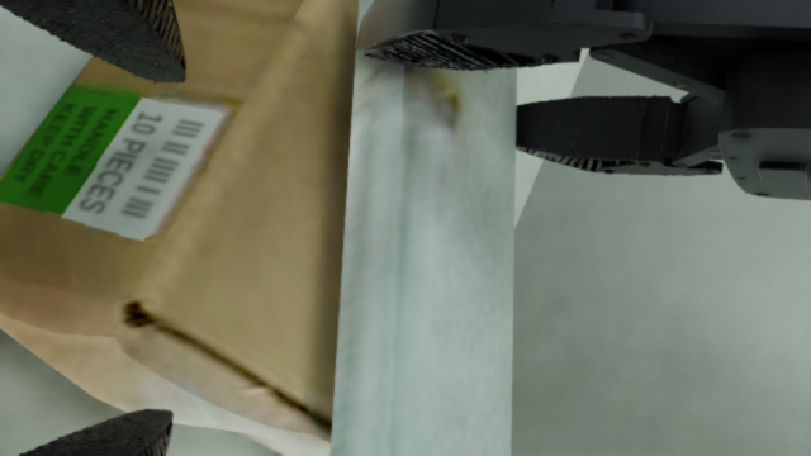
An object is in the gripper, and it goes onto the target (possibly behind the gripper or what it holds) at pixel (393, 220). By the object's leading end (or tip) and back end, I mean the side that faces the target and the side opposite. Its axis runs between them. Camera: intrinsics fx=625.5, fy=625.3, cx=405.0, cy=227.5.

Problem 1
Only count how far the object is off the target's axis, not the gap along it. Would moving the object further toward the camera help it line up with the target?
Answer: No
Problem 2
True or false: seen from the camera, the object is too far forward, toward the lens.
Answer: True
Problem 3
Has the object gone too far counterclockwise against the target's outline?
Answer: Yes
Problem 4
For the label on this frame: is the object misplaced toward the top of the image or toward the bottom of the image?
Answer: Bottom
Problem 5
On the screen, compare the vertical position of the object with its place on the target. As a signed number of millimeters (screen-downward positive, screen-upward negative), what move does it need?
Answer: -4.8 mm
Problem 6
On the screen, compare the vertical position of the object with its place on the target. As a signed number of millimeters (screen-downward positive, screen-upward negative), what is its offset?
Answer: +4.8 mm
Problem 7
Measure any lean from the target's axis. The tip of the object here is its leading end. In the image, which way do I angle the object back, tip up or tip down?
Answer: Tip up
